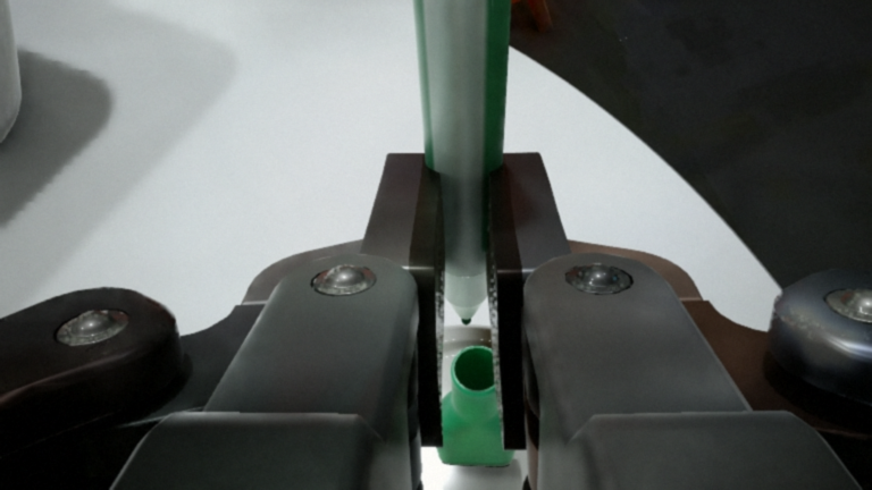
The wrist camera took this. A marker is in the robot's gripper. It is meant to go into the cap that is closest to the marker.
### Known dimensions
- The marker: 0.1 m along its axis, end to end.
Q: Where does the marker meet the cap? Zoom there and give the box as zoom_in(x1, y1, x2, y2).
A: zoom_in(360, 240, 550, 430)
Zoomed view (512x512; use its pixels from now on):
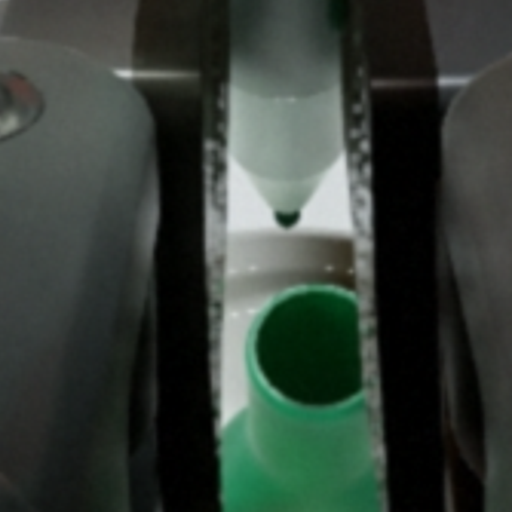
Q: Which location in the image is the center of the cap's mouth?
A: (317, 347)
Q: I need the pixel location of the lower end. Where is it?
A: (287, 230)
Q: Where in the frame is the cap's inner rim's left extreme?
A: (254, 346)
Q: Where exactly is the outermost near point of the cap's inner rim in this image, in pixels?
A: (317, 406)
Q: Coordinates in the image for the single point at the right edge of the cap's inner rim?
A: (381, 348)
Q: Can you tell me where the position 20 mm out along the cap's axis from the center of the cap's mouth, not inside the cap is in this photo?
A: (321, 214)
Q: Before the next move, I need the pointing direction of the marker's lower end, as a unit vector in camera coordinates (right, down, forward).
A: [0.04, 0.57, 0.82]
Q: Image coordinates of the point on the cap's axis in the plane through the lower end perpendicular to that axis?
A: (320, 257)
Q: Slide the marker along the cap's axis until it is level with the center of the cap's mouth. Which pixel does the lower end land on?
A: (287, 321)
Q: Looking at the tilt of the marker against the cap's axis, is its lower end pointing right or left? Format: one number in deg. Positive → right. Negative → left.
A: 0
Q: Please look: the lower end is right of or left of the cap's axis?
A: left
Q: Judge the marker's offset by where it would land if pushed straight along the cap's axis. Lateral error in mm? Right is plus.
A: -2 mm
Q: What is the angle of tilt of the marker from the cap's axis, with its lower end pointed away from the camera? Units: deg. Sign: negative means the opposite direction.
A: 1
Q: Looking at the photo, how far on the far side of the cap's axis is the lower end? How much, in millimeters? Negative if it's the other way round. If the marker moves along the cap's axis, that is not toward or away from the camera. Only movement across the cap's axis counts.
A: 2
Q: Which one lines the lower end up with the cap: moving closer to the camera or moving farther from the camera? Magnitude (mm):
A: closer, 2 mm
